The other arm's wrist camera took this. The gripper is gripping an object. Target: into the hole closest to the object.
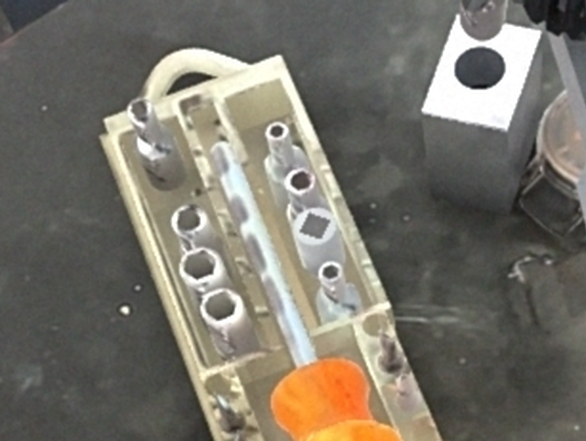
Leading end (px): (481, 19)
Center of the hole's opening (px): (479, 68)
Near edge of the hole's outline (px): (480, 90)
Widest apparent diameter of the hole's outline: 53 px
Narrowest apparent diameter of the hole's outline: 44 px
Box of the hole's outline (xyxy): [453, 46, 506, 90]
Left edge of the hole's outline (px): (453, 69)
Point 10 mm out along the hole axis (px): (478, 37)
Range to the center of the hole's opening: 35.4 cm
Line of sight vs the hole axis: 45°
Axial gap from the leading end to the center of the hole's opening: 18.2 mm
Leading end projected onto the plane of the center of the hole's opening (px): (483, 76)
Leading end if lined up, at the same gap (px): (477, 11)
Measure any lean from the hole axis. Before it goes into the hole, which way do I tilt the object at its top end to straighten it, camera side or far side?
Far side
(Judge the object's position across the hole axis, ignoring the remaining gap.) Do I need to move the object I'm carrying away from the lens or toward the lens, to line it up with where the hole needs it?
I need to move it away from the lens.
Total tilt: 16°
